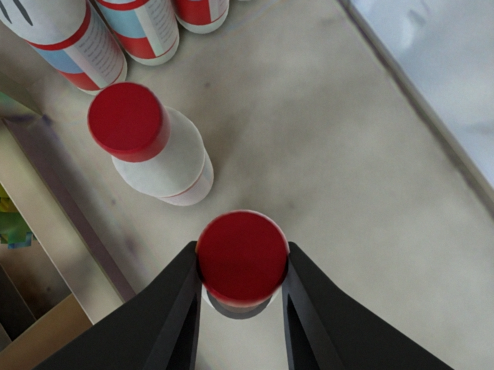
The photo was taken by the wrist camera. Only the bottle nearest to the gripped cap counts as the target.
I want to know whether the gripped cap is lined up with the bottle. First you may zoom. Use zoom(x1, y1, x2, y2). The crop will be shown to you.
zoom(160, 140, 380, 360)
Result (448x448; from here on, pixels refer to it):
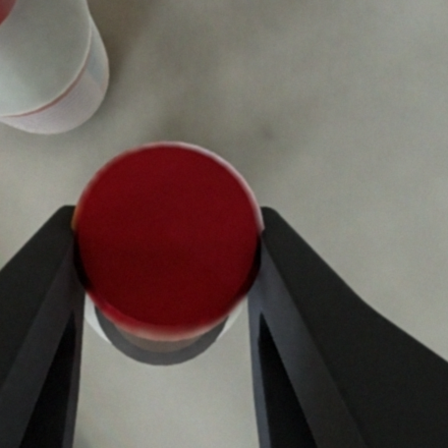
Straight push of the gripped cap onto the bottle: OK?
No. Tilt the gripped cap's tail end 12° toward the bottom of the picture, pivoting on its leading end. Shift the gripped cap 0.5 mm to the left and 7.6 mm toward the bottom of the picture. Then slide it straight on.
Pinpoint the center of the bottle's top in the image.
(162, 294)
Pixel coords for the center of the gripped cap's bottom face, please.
(166, 248)
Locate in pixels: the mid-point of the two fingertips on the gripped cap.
(166, 239)
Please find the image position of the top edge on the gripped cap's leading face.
(166, 161)
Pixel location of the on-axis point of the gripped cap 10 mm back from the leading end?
(167, 238)
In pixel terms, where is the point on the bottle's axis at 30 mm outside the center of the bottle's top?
(164, 329)
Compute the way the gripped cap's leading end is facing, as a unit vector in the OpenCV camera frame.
[-0.02, 0.31, 0.95]
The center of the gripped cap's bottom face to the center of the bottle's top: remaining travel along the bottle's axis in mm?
Can't tell exactly when looking along the axis: about 0 to 14 mm. A look from the side would settle it.
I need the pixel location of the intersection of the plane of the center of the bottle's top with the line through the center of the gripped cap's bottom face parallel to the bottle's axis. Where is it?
(166, 243)
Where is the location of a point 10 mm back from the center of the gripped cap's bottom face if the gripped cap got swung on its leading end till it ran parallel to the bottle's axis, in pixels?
(167, 254)
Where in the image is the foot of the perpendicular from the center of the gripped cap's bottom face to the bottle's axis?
(163, 303)
